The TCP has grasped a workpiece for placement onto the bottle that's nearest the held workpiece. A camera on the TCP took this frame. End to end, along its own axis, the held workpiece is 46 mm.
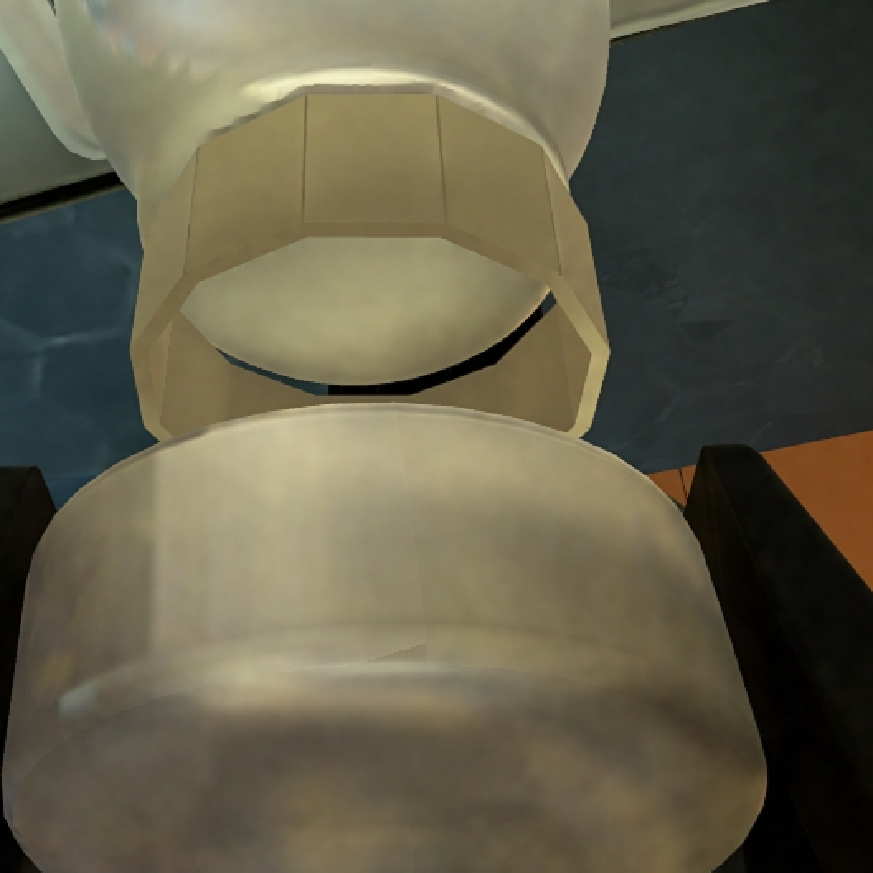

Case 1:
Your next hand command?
Shift the workpiece 6.4 mm further from the camera. Then slide it straight on.
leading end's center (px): (364, 591)
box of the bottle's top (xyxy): [132, 221, 606, 518]
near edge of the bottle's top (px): (366, 218)
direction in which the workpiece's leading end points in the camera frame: [0.02, -0.75, 0.66]
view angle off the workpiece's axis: 60 degrees
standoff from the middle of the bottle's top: 22.2 mm
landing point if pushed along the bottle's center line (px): (360, 339)
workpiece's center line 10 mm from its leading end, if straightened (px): (366, 734)
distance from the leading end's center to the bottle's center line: 6.4 mm
